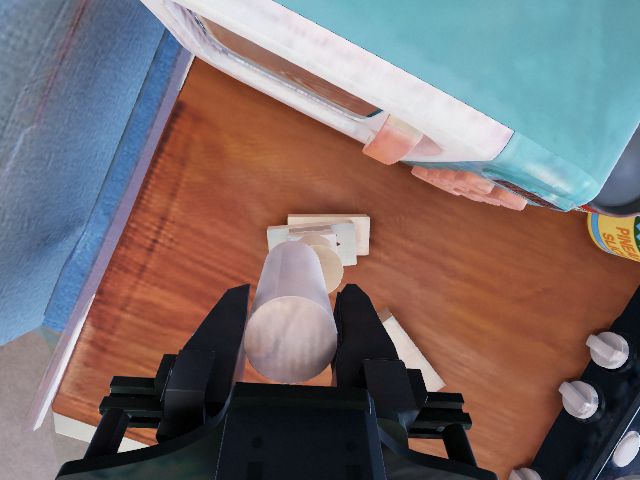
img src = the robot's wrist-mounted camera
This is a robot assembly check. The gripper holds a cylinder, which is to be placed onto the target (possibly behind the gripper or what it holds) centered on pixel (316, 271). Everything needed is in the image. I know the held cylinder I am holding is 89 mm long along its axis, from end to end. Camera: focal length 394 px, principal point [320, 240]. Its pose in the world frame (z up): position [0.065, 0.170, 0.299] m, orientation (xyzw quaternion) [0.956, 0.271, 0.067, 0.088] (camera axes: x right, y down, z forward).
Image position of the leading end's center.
[292, 267]
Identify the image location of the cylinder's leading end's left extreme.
[264, 271]
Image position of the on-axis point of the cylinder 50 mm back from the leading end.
[291, 299]
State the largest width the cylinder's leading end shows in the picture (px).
56 px
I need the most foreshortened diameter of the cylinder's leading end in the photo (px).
54 px
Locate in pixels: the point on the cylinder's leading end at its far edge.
[296, 294]
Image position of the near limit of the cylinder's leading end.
[288, 240]
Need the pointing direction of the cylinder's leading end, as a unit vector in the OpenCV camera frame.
[-0.06, -0.19, 0.98]
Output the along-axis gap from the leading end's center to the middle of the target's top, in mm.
3.5 mm
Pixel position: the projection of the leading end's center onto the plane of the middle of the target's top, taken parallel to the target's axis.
[292, 266]
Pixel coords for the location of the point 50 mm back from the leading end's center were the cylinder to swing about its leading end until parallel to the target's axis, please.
[293, 300]
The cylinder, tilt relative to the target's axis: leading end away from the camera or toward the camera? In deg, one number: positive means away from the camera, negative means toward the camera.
+0.8
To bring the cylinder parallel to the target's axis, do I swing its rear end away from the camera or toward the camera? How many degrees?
away, 0.8°
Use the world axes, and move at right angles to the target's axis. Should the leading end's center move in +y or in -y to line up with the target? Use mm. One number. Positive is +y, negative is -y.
+4.3
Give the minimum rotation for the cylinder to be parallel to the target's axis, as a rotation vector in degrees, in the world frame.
[0, 1, 0]
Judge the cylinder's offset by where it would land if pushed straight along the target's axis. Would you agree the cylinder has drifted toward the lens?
Yes
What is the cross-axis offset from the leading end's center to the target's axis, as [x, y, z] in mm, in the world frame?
[12.9, 4.3, 0.0]
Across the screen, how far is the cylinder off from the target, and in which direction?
12.7 mm to the left
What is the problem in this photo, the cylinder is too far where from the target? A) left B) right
A
